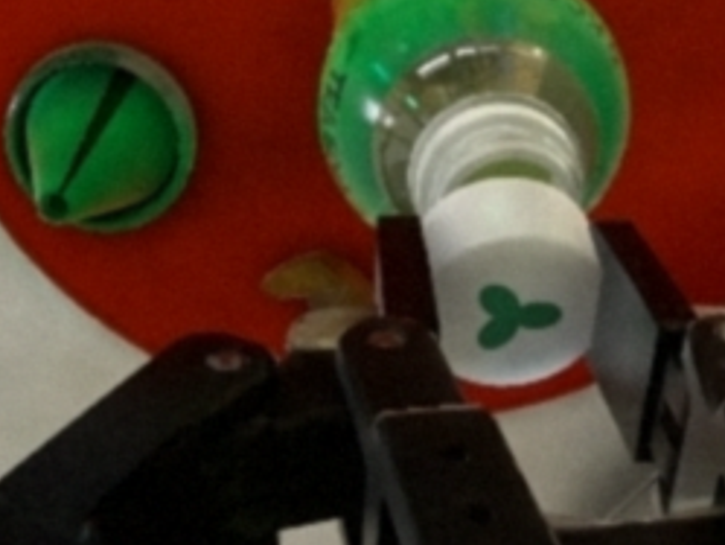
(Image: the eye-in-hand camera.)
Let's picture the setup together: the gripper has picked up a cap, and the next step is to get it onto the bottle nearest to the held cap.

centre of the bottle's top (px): x=509, y=218

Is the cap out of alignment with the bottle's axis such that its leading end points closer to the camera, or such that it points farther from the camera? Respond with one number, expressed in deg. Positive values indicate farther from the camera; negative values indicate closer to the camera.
-11

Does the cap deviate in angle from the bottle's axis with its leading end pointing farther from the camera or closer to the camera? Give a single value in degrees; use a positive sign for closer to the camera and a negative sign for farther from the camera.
11
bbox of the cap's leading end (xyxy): [407, 174, 590, 324]
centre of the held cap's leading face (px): x=500, y=253

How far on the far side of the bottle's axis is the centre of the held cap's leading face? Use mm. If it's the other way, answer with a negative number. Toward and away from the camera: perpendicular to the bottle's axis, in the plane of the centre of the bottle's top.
1.9

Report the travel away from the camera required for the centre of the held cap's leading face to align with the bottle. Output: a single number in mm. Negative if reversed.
-1.9
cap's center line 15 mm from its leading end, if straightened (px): x=511, y=295
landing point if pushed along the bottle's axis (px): x=494, y=233
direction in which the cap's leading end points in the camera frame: [-0.01, -0.53, 0.85]
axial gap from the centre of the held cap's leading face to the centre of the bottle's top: 7.8 mm
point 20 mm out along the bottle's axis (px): x=526, y=270
